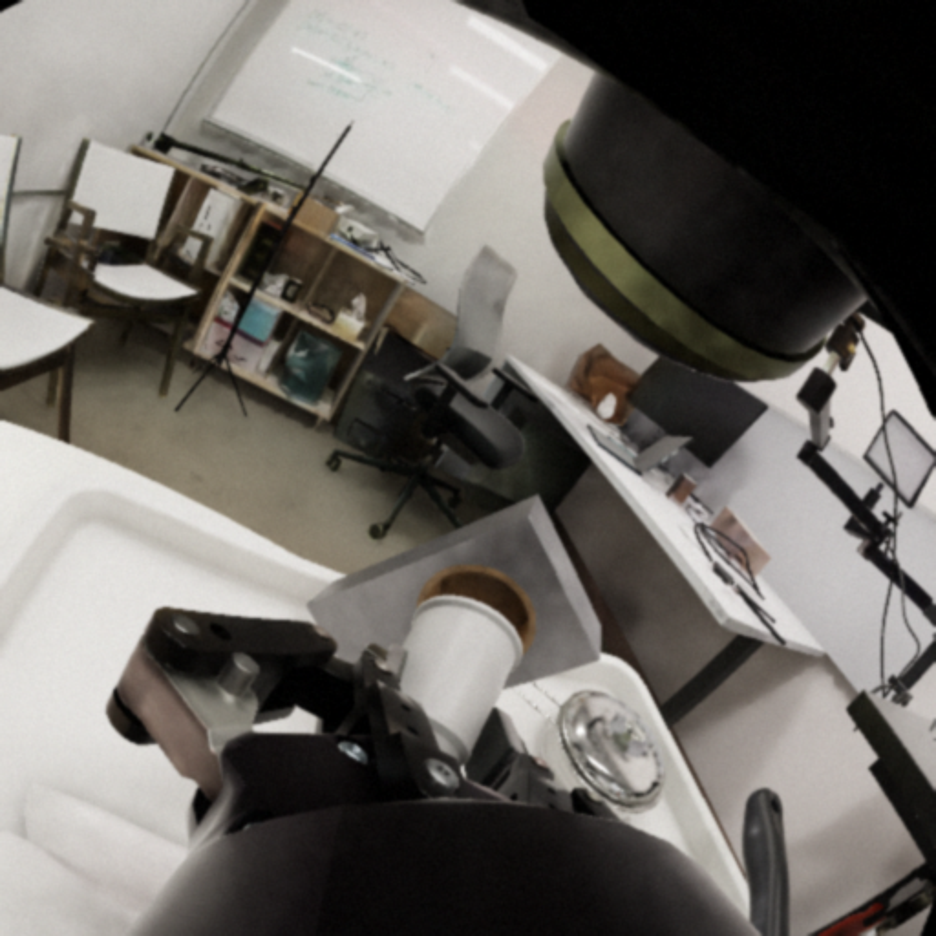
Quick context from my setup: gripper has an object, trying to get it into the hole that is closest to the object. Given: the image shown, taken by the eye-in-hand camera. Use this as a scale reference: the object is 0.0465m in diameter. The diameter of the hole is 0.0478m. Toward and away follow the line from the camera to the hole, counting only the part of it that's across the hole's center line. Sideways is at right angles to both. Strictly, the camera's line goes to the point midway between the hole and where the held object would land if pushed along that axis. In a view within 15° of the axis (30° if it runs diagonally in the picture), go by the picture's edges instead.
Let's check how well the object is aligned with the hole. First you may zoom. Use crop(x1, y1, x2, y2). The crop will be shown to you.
crop(370, 530, 590, 750)
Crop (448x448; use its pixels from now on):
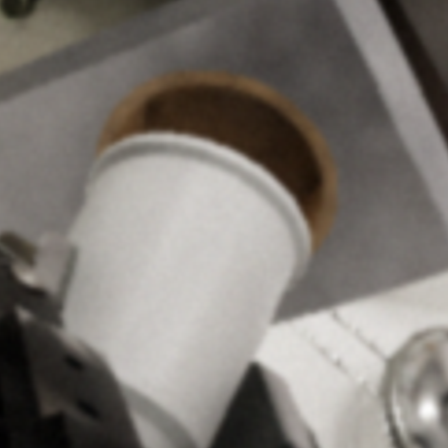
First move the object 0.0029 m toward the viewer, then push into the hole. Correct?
No. That move goes the wrong way. Tilt the object's tail end 16° toward the viewer, pivoting on its leading end. Move the object 0.0029 m away from the viewer. Then push it straight in.
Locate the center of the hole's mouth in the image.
[214, 183]
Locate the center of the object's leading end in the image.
[197, 220]
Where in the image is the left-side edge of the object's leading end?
[93, 169]
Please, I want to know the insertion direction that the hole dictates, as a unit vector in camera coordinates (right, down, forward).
[0.25, -0.21, 0.95]
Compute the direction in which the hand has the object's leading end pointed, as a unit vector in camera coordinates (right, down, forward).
[0.34, -0.44, 0.83]
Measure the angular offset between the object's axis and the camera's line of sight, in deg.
51
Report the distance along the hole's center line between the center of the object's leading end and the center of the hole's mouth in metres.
0.0191 m
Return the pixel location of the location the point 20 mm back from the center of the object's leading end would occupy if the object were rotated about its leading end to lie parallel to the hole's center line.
[170, 277]
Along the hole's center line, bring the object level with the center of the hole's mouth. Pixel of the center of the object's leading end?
[219, 174]
